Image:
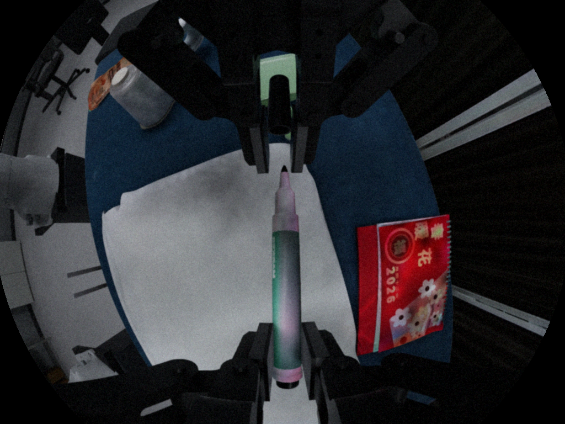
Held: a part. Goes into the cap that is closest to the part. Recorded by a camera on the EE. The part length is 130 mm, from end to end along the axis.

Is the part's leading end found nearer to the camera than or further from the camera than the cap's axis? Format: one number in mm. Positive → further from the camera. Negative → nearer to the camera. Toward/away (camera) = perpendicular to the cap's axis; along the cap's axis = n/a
5.8
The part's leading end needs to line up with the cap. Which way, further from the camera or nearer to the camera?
nearer
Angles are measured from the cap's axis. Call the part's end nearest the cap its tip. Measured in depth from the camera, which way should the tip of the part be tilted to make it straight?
Toward the camera
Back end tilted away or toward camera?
toward
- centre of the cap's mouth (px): (279, 130)
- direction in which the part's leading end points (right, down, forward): [-0.01, -0.93, 0.35]
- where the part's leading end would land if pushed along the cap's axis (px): (283, 134)
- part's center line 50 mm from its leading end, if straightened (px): (285, 245)
